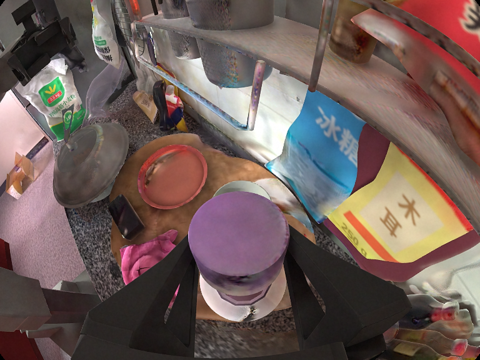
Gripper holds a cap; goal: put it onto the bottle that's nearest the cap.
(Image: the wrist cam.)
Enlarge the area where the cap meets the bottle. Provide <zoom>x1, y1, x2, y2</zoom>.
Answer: <zoom>160, 200, 300, 340</zoom>
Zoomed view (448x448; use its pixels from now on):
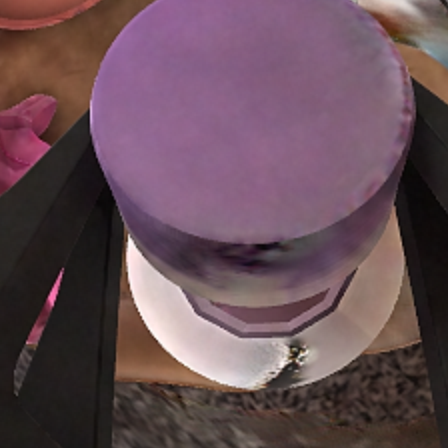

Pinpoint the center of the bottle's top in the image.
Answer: (263, 247)

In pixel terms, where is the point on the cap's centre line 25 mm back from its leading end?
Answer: (251, 99)

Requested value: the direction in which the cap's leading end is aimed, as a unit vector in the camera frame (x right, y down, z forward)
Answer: [0.02, 0.72, 0.70]

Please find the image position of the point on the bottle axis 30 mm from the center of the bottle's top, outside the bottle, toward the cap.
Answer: (261, 241)

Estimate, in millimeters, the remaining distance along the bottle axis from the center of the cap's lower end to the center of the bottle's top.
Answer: Can't tell exactly when looking along the axis: about 31 to 47 mm. A side view would help.

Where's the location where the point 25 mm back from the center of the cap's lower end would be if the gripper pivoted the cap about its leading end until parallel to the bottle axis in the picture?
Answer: (250, 146)

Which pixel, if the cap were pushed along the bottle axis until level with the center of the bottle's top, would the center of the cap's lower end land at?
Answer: (260, 195)

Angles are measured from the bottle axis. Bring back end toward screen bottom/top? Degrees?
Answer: Toward screen bottom, 16°

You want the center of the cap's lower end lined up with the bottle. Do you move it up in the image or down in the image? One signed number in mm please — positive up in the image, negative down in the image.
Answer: -12.0

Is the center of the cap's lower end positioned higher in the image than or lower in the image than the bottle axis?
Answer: higher
